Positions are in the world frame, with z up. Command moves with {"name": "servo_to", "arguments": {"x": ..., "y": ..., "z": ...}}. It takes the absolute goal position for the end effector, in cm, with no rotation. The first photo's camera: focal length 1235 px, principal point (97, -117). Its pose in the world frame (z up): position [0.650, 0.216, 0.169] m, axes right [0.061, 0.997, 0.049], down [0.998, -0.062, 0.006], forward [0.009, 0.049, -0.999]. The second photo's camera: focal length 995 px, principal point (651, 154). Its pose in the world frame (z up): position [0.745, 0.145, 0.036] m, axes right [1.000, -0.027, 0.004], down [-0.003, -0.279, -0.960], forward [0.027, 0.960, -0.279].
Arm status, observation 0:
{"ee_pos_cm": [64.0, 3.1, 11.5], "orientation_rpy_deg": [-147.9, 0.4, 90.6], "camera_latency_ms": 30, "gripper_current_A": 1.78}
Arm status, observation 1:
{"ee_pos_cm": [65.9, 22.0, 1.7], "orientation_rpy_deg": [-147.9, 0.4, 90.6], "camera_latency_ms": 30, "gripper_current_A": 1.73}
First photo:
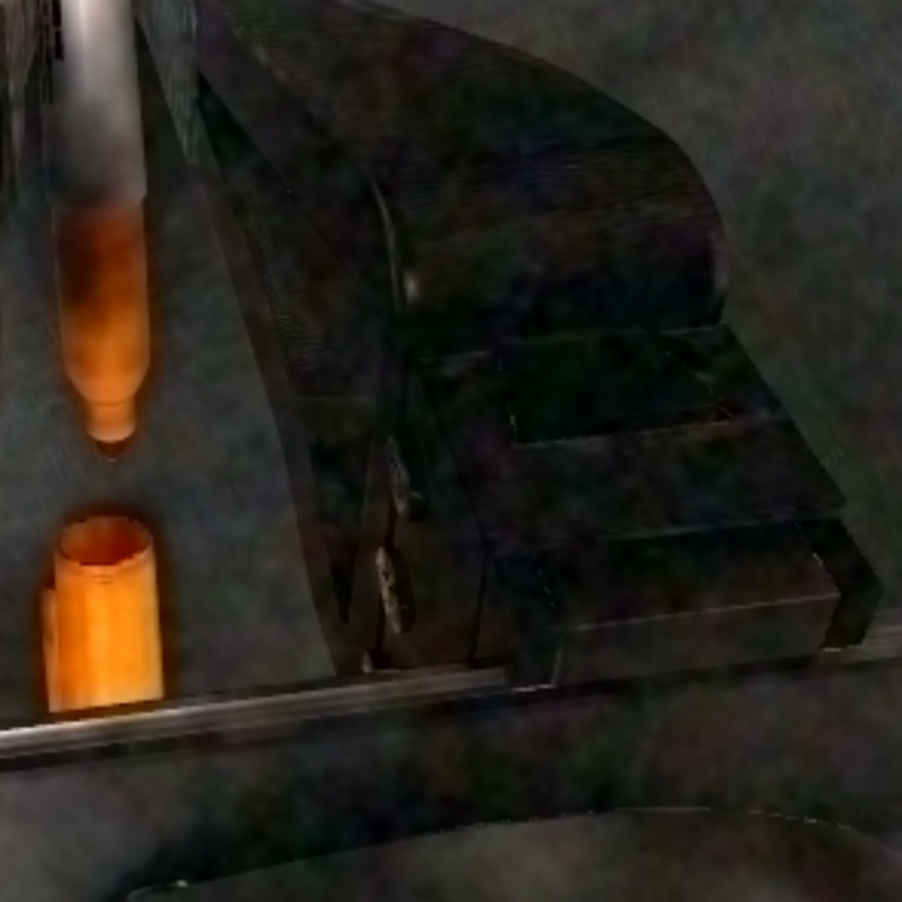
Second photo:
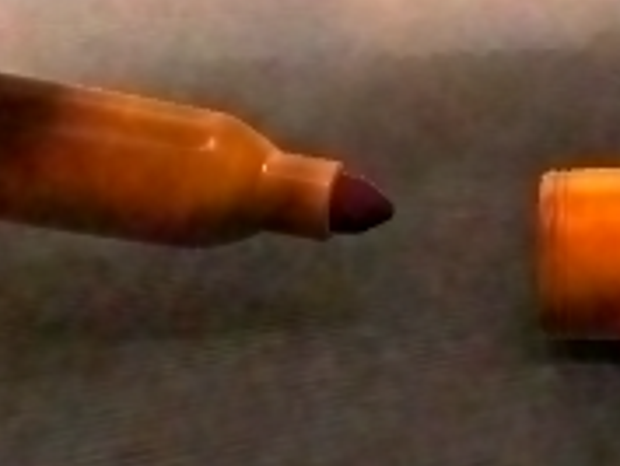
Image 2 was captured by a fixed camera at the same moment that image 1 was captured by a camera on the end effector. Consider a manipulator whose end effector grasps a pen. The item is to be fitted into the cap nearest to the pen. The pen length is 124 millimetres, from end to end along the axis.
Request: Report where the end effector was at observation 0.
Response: [64.0, 3.1, 11.5]
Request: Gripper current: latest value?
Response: 1.73 A
